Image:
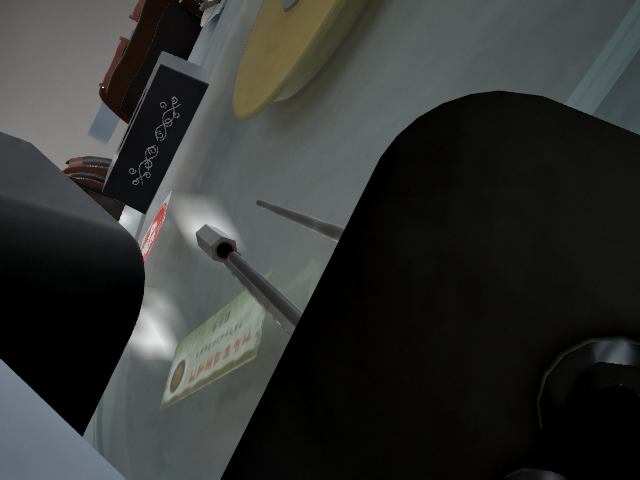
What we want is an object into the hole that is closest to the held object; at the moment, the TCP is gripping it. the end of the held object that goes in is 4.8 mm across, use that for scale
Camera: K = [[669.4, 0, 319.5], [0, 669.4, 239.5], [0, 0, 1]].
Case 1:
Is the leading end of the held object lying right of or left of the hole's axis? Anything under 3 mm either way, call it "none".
none
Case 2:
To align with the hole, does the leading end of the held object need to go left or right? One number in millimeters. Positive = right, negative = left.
0.1
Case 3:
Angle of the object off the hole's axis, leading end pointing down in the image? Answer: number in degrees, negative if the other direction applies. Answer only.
-10
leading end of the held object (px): (232, 256)
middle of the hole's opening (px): (224, 250)
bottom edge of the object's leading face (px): (231, 261)
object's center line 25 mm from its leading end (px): (256, 279)
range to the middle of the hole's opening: 27.4 cm
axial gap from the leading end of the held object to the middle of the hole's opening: 14.8 mm
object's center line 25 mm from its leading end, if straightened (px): (247, 268)
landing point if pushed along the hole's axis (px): (224, 249)
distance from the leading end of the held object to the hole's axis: 0.3 mm
